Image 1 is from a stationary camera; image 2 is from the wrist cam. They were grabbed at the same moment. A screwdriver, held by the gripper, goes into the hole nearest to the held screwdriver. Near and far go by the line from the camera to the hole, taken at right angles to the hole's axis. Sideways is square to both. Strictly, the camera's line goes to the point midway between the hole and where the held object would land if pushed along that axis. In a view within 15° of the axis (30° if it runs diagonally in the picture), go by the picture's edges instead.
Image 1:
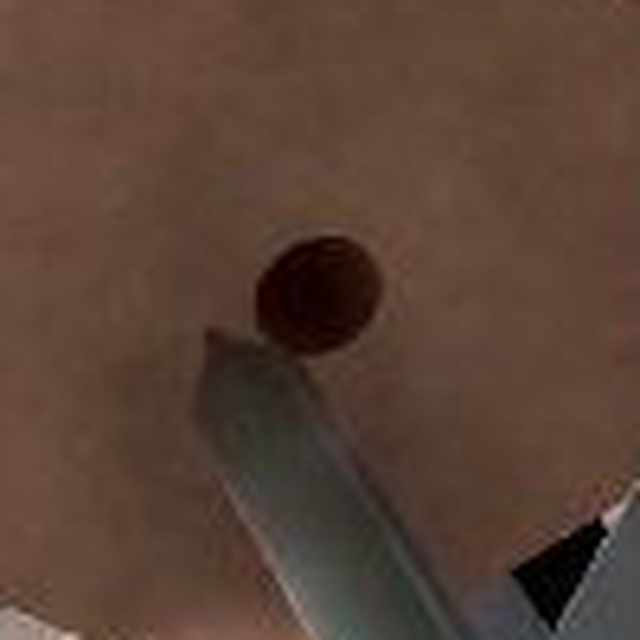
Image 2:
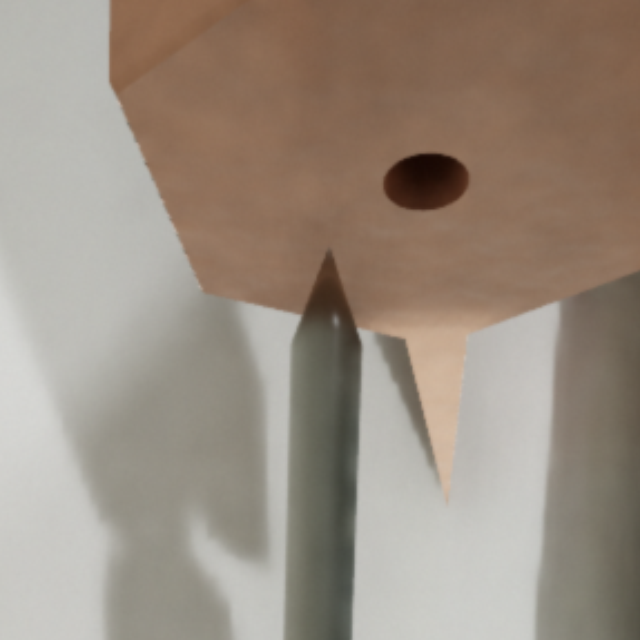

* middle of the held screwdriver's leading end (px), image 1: (206, 326)
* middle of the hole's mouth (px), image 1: (318, 296)
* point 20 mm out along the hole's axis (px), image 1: (476, 510)
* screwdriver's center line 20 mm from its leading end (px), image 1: (353, 571)
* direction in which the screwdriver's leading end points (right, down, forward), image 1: [-0.40, -0.42, 0.82]
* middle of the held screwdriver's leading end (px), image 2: (329, 245)
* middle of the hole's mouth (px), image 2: (426, 183)
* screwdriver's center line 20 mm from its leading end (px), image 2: (319, 528)
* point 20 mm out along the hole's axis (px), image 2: (413, 468)
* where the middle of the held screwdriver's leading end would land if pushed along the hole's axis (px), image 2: (331, 182)
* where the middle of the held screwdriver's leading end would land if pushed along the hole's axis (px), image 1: (178, 284)
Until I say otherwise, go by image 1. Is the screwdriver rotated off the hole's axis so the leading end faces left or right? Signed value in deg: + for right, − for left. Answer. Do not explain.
+1
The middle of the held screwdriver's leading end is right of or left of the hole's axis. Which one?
left
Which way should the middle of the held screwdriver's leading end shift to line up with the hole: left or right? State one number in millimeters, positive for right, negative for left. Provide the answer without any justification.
+5.0
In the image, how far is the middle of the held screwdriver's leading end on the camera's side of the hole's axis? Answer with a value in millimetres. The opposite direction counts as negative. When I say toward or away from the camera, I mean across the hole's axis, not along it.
+5.1
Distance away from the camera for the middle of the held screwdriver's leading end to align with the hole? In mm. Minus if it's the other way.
+5.1
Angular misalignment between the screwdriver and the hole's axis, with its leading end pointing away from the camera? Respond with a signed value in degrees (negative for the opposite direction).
-1
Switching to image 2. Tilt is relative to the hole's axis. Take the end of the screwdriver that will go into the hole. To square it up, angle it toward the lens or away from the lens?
Away from the lens
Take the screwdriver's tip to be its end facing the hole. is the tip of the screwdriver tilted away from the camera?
no
